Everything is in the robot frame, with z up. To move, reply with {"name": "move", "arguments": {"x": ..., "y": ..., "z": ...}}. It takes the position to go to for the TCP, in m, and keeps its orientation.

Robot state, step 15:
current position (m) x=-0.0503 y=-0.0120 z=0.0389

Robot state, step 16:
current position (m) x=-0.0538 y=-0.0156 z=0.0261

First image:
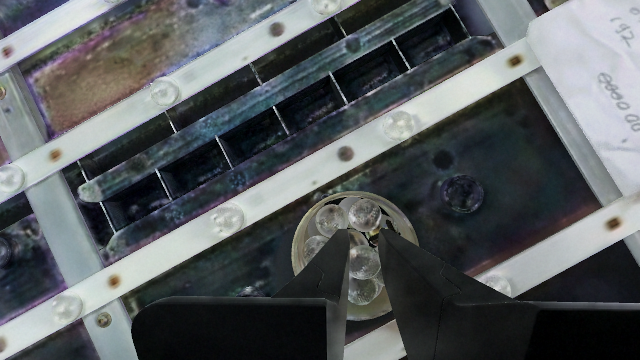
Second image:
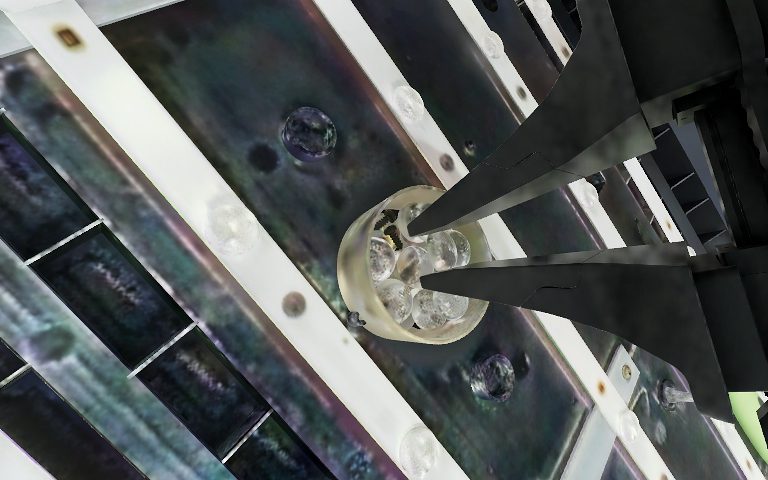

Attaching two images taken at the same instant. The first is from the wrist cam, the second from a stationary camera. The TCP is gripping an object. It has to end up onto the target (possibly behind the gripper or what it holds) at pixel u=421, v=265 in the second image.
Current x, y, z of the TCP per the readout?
x=-0.0538 y=-0.0156 z=0.0261
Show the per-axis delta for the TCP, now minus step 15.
x=-0.0035 y=-0.0036 z=-0.0128
